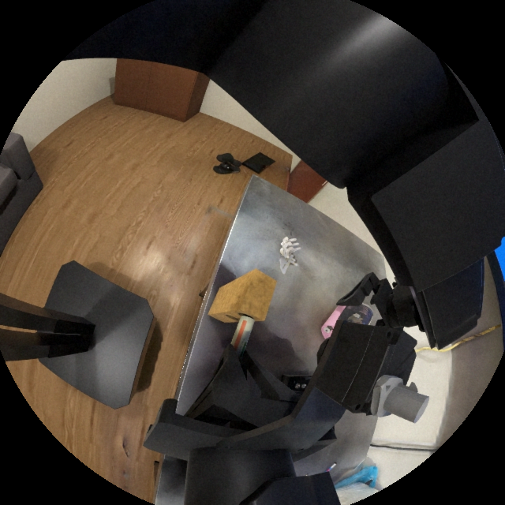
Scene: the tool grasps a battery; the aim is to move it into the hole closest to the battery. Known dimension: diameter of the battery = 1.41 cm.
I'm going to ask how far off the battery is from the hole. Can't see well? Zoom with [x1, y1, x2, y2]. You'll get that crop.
[200, 290, 300, 390]
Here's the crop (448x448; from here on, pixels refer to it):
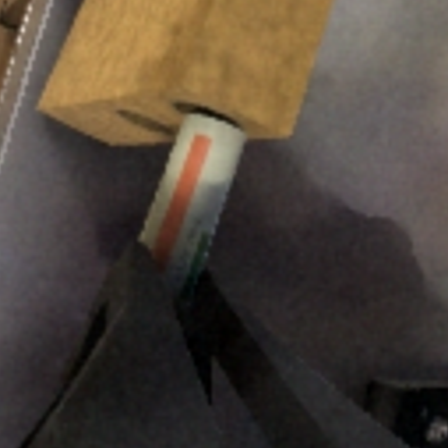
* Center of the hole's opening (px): (206, 116)
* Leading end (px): (216, 123)
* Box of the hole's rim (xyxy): [174, 102, 238, 129]
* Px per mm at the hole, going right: 4.6
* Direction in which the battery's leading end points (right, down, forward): [0.31, -0.78, 0.54]
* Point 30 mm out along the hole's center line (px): (158, 243)
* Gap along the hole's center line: 0.7 mm
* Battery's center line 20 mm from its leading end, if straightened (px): (185, 208)
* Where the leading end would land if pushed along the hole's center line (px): (217, 120)
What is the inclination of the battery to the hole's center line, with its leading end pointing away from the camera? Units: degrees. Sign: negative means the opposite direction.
+1
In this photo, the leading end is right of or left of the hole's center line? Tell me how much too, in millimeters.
2.7 mm right
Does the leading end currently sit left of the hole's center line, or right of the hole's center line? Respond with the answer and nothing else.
Right
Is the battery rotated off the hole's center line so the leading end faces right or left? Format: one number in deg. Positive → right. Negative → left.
-1
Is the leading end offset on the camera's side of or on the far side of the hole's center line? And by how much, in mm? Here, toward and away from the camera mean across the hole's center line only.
Hard to tell from this view: probably between 6.0 mm to the camera's side and 9.0 mm to the far side. A closer look or another angle would help.
